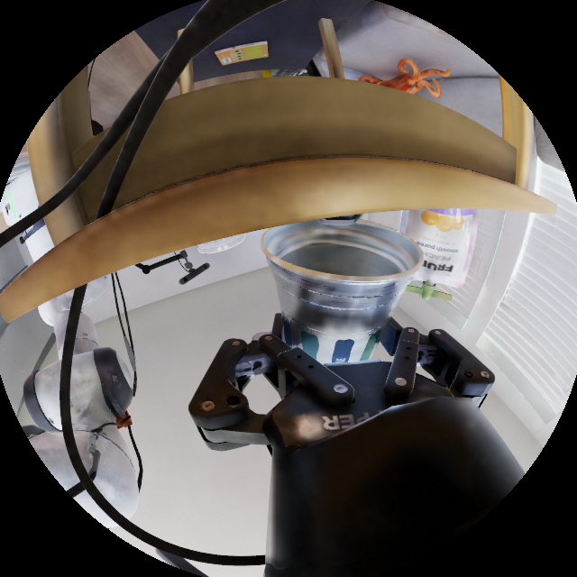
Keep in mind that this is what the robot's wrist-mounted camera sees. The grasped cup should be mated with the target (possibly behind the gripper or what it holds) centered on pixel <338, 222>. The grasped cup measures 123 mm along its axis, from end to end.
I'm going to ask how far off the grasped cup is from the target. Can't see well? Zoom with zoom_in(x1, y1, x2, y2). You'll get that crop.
zoom_in(250, 140, 490, 380)
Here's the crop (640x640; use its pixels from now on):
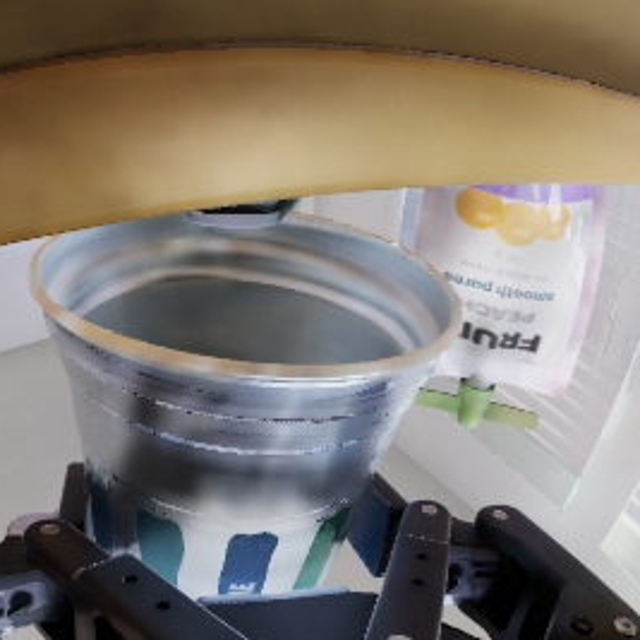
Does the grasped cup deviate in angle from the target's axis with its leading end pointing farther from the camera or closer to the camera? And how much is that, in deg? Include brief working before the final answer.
Leading end at (248, 255)
50 mm back along its center line: (228, 437)
If it were straight, that would be at (245, 433)
The difference has a component of 5.0 px closer to the camera
At about 2.42 px/mm, that's 5.0 / 2.42 = 2.1 mm
Its rear end leans asin(2.1 / 50) = 2° that way, so its leading end points farther from the camera
Answer: 2° farther
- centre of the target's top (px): (235, 221)
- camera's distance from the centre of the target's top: 12.3 cm
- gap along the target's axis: 7.2 mm
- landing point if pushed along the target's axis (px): (248, 224)
